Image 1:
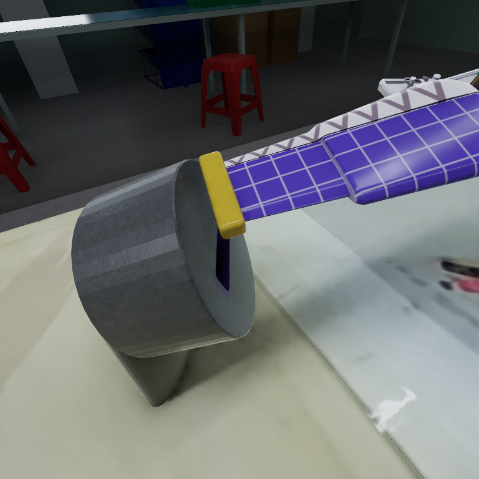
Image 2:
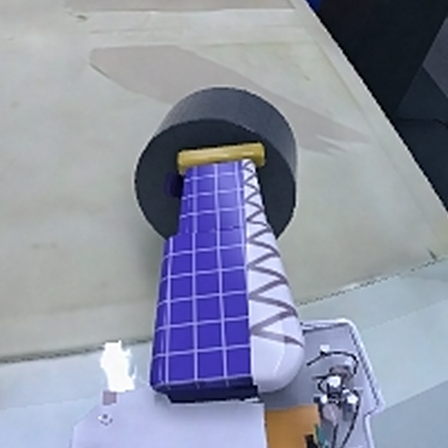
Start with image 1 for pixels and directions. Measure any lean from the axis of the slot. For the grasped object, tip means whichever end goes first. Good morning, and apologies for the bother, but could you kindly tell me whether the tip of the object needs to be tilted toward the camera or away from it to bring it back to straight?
Away

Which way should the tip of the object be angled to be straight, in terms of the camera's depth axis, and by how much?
Away from the camera, 17°

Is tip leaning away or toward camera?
toward

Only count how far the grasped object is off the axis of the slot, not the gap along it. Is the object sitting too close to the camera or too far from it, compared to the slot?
Too close

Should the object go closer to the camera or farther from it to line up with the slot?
Farther

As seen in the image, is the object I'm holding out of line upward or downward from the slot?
upward
